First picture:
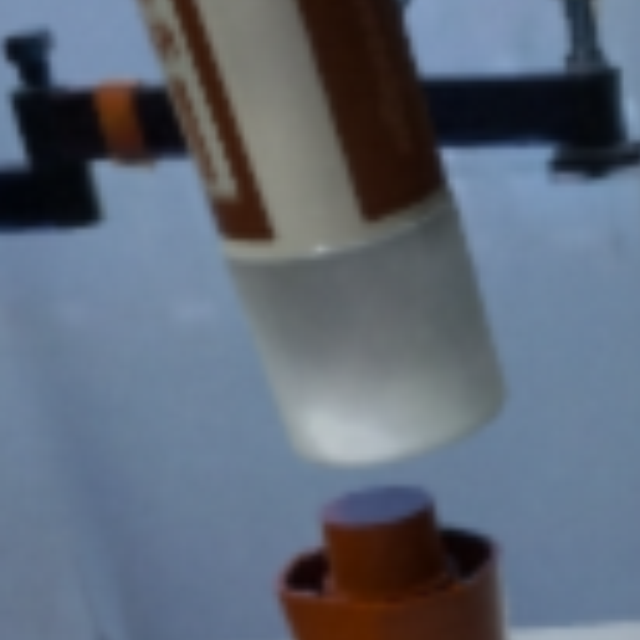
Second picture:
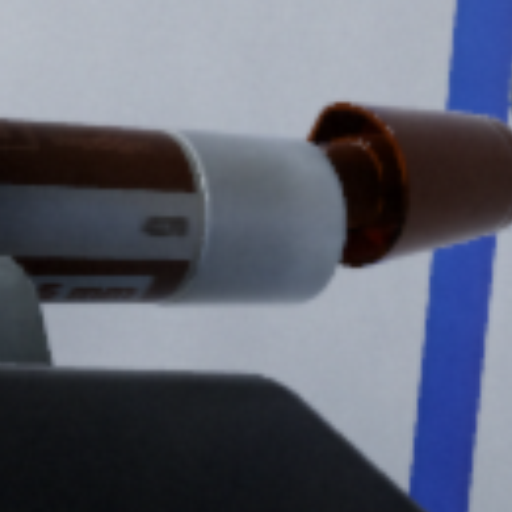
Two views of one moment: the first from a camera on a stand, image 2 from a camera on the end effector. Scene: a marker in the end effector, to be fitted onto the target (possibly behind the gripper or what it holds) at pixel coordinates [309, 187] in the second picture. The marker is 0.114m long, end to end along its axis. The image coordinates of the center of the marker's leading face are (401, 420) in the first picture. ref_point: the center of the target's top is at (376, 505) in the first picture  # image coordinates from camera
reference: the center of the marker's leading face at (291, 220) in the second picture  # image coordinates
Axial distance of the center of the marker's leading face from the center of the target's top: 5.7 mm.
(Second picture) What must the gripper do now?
Swing the marker's back end 6 degrees down in the image and 4 degrees toward the camera, pivoting on its leading end. Move the marker 3.4 mm up in the image and 2.8 mm away from the camera. Then push it straight on.

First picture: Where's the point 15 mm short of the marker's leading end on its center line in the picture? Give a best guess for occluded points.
(342, 234)

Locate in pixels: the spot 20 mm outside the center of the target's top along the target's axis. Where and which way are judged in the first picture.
(321, 250)

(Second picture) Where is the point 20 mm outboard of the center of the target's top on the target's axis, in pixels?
(163, 199)

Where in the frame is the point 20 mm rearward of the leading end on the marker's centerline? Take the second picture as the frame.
(127, 214)

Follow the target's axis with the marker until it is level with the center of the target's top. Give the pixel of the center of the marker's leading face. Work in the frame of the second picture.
(331, 216)

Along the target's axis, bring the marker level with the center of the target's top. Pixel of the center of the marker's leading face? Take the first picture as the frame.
(414, 488)
